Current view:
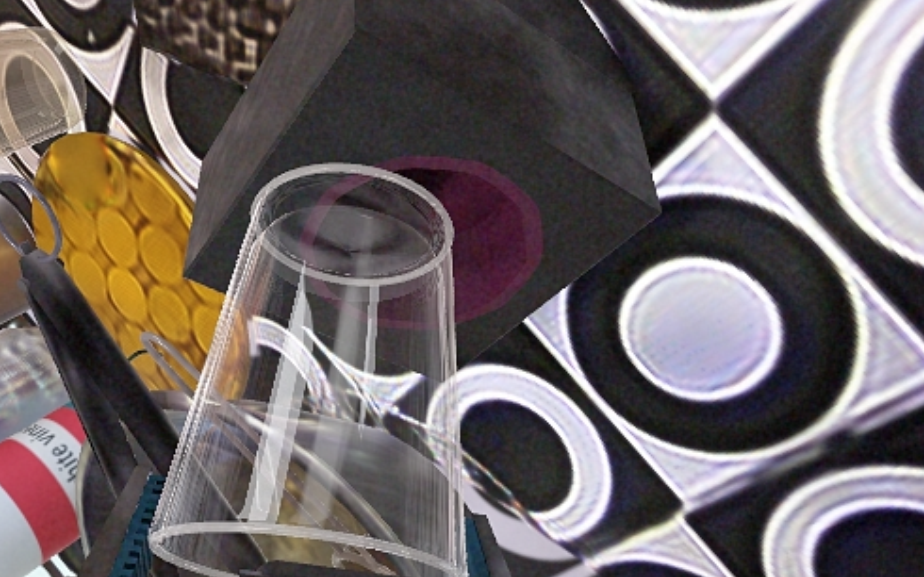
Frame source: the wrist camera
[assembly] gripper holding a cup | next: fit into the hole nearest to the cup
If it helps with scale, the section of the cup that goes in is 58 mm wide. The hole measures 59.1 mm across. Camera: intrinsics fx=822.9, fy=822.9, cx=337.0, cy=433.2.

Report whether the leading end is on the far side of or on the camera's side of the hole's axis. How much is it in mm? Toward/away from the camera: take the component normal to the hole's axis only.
Camera's side, 16.3 mm
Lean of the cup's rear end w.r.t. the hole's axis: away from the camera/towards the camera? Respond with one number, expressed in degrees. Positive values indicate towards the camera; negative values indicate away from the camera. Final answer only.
-12
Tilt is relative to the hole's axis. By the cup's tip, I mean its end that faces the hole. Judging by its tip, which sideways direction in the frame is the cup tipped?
Right
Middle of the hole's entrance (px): x=420, y=253
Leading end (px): x=351, y=228
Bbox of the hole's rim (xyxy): [314, 168, 528, 321]
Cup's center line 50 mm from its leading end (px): x=327, y=408
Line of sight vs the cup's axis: 56°
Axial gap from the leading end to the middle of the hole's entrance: 6.5 mm
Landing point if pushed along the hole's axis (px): x=352, y=210
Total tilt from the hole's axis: 13°
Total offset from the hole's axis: 24.4 mm
